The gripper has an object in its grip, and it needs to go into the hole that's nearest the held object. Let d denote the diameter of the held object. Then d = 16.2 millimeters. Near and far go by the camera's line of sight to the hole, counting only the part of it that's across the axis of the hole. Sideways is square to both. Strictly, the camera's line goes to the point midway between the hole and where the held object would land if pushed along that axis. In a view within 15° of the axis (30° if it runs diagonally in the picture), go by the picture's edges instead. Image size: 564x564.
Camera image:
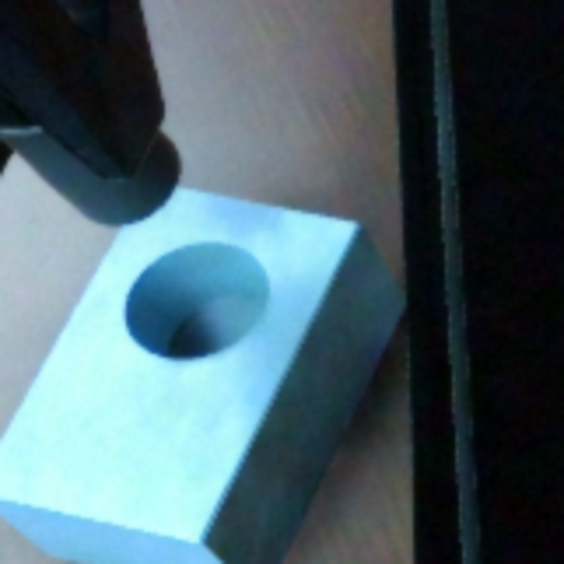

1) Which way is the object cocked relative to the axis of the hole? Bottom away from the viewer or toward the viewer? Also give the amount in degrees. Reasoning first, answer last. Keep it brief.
Bottom at (129, 179)
10 mm back along its center line: (79, 130)
If it were straight, that would be at (87, 124)
The difference has a component of 0.8 px toward the viewer
At about 5.62 px/mm, that's 0.8 / 5.62 = 0.1 mm
Its rear end leans asin(0.1 / 10) = 1° that way, so its bottom points away from the viewer
So: Away, 1°

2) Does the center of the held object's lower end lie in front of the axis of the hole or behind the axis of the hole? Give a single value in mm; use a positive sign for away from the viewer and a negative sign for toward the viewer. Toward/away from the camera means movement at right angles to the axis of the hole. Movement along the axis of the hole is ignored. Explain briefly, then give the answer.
Bottom at (129, 179), hole at (197, 300)
Gap along the axis ≈ 17.8 mm
Pushed straight in, it lands at (195, 266)
Its miss has a component of 29.8 px away from the viewer
Scale that way ≈ 5.24 px/mm
Offset = 29.8 / 5.24 = 5.7 mm
So: +5.7
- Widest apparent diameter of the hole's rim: 150 px
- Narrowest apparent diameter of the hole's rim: 111 px
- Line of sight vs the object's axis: 50°
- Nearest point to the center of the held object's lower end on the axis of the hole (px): (130, 215)
